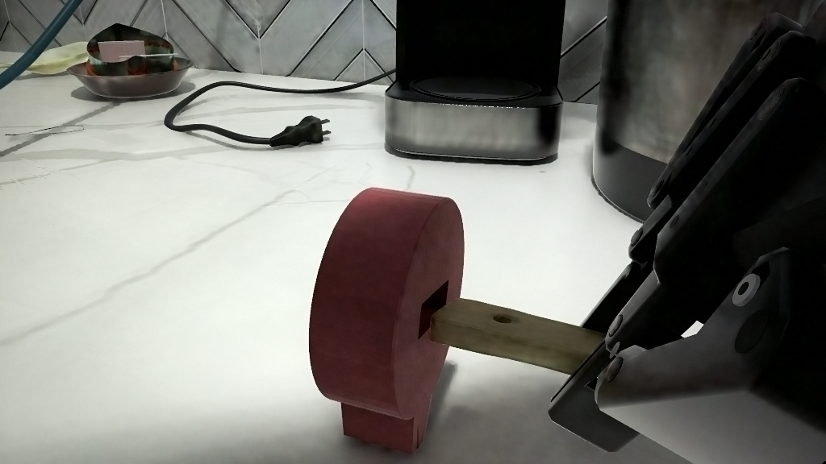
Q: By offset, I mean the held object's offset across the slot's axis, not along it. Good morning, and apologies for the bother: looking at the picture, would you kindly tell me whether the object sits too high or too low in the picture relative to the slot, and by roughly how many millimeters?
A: Too low, by 2.3 mm
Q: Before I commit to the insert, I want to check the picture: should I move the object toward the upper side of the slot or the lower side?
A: Move it toward the upper side in the picture.
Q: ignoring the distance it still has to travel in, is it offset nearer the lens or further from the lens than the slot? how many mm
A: further from the lens, 2.3 mm
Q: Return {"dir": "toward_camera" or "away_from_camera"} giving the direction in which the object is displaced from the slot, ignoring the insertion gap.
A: {"dir": "away_from_camera"}
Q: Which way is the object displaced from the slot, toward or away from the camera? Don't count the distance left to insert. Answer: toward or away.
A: away
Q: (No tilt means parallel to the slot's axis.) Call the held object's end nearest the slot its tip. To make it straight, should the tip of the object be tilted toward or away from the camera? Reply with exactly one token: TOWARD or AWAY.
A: TOWARD
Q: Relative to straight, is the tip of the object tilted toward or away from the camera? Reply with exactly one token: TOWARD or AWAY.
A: AWAY
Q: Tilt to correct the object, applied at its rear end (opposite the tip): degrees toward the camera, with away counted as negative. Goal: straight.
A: -5°
